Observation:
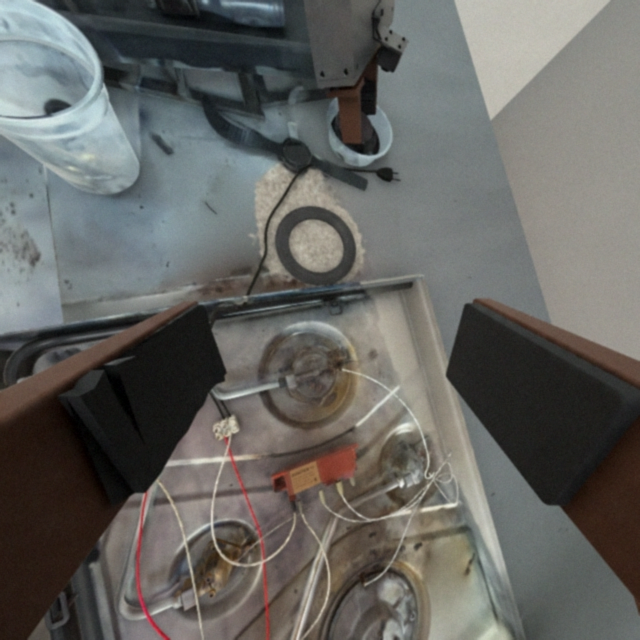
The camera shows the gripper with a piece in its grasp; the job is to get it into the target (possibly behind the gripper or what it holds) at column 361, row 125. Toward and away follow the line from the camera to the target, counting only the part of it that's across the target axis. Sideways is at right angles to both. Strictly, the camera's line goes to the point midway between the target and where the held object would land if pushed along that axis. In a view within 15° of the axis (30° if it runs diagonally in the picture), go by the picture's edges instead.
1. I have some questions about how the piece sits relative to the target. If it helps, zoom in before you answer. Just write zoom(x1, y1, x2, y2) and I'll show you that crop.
zoom(270, 50, 410, 190)
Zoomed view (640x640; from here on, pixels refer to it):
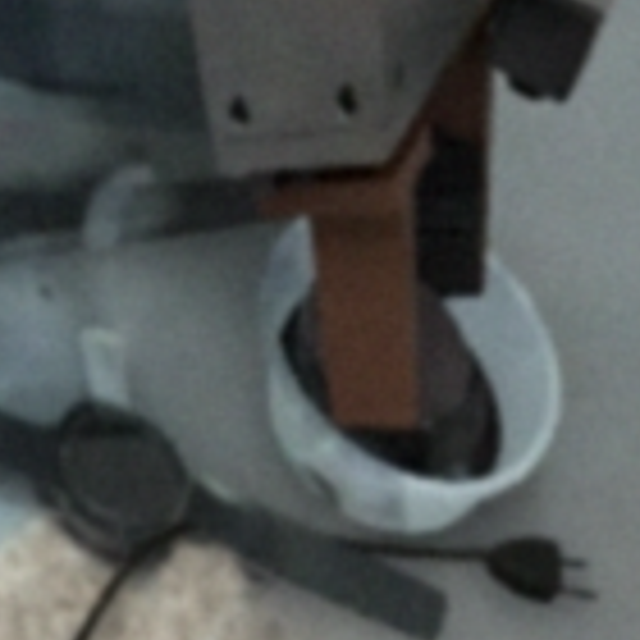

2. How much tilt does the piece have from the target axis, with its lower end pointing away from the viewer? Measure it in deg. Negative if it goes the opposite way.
-4

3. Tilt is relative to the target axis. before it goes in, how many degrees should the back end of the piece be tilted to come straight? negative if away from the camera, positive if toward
+4°

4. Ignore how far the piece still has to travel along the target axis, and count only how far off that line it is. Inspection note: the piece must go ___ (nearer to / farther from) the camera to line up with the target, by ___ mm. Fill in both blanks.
Farther from, 26.5 mm

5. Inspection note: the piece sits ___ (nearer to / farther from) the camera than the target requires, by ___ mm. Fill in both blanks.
Nearer to, 26.5 mm
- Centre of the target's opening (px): x=417, y=345
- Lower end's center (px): x=384, y=348
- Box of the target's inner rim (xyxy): [275, 209, 548, 482]
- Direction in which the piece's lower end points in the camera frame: [-0.28, 0.19, 0.94]
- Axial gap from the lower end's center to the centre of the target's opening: 12.7 mm
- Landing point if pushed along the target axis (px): x=369, y=385
